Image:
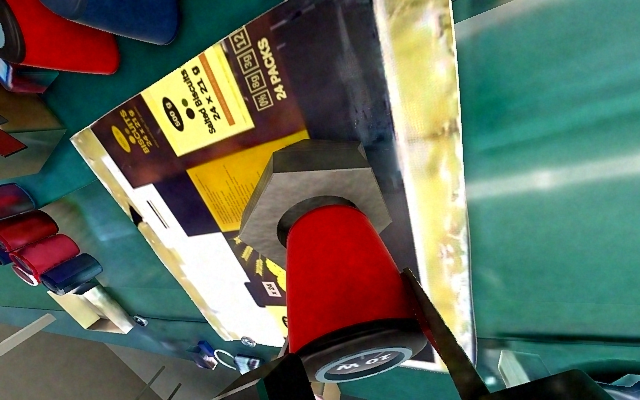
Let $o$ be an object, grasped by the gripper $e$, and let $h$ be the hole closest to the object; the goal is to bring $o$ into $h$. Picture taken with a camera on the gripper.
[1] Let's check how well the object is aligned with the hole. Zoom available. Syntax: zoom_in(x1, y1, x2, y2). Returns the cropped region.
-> zoom_in(160, 100, 460, 400)
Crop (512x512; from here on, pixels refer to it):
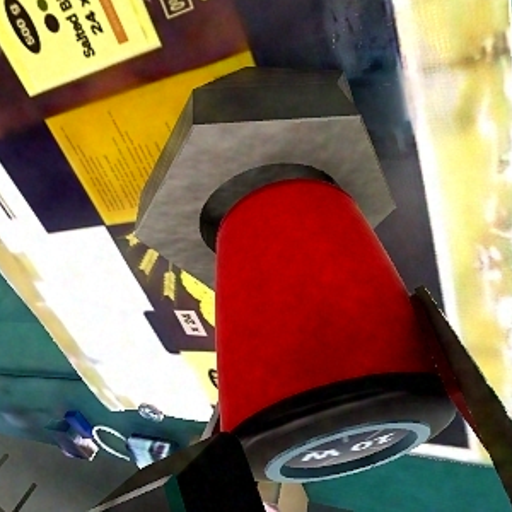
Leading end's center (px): (289, 234)
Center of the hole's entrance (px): (274, 221)
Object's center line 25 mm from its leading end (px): (300, 275)
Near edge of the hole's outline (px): (258, 166)
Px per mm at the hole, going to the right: 1.9
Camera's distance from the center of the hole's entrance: 17.8 cm
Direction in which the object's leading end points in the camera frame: [-0.16, -0.59, 0.79]
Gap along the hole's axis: 10 mm
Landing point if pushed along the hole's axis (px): (285, 219)

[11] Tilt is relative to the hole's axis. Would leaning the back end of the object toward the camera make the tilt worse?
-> Yes

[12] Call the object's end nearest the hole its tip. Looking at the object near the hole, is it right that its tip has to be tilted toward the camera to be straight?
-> Yes

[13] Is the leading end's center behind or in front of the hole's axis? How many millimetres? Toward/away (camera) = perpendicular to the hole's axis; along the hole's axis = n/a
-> 1 mm behind
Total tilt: 3°
